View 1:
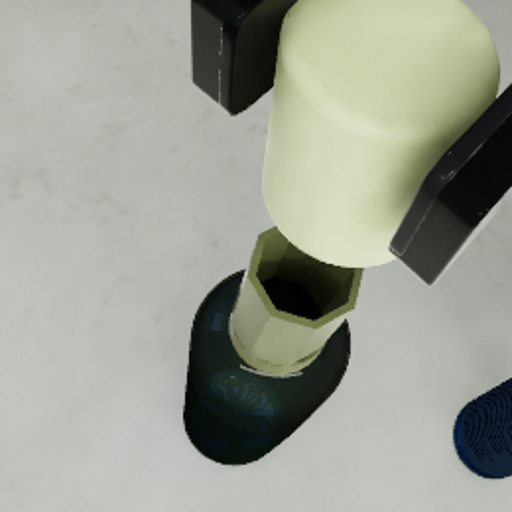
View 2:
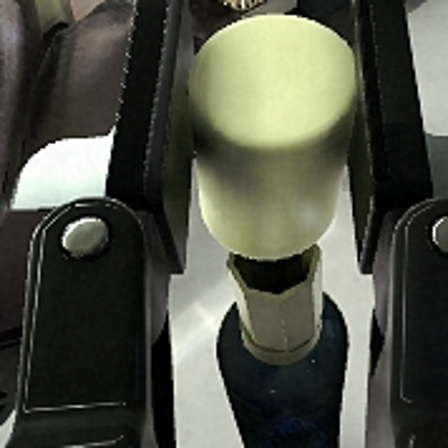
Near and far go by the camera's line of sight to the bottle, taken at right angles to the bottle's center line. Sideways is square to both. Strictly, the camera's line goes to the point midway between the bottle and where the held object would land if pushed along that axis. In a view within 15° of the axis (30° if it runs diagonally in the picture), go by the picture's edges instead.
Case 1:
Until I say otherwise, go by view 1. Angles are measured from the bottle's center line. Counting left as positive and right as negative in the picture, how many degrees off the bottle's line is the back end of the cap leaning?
4°
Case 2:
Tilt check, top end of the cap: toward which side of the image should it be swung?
Right
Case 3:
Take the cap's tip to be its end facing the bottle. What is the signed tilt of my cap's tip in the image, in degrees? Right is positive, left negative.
4°
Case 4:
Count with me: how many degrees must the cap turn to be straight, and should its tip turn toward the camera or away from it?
3 degrees, away from the camera.
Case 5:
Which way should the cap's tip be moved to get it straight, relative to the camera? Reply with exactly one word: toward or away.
away
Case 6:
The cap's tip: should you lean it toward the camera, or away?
away
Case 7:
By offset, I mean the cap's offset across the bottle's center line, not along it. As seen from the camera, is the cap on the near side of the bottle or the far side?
far
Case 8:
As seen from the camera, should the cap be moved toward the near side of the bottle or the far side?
near
